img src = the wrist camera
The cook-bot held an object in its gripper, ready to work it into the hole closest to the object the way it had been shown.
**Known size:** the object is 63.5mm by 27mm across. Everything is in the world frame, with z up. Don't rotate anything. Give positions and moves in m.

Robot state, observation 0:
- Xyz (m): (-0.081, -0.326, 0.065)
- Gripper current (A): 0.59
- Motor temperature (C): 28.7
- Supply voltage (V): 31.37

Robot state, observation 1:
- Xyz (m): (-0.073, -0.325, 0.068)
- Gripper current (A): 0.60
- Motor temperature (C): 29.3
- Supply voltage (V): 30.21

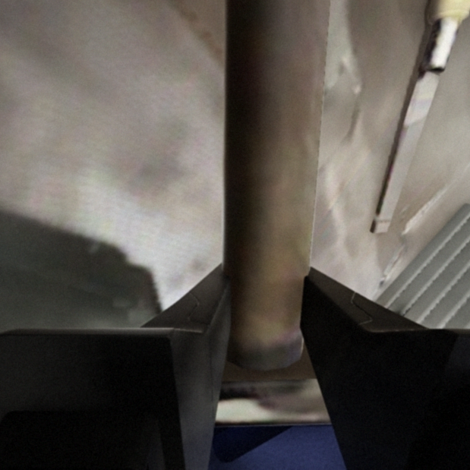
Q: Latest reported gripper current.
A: 0.60 A
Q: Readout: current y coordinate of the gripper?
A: -0.325 m
